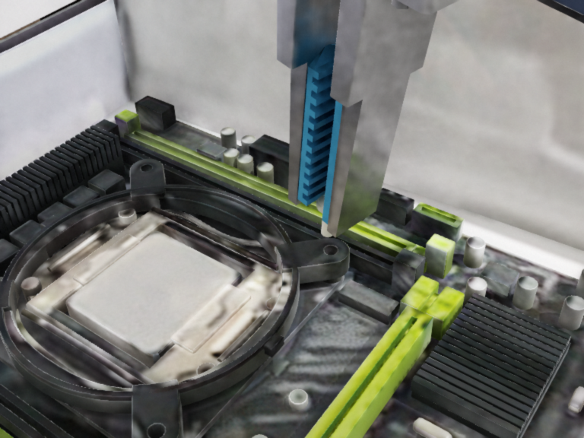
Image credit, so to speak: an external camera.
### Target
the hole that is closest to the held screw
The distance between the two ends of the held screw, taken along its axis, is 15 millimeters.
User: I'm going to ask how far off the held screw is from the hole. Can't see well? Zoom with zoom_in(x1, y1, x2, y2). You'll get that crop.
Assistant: zoom_in(280, 210, 380, 310)
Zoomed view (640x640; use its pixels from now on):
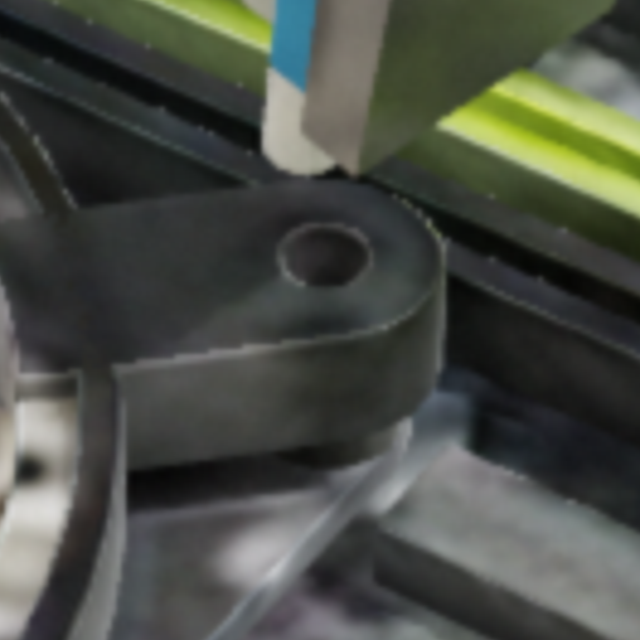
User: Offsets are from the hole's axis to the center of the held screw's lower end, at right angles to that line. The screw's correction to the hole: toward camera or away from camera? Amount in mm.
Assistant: Toward camera, 1 mm.
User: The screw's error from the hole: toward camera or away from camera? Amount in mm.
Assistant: Away from camera, 1 mm.
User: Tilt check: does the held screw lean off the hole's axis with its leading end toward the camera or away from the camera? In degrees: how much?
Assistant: away, 6°
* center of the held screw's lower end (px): (302, 149)
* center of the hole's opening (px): (324, 254)
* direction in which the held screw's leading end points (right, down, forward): [-0.04, 0.69, 0.73]
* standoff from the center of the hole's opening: 6 mm
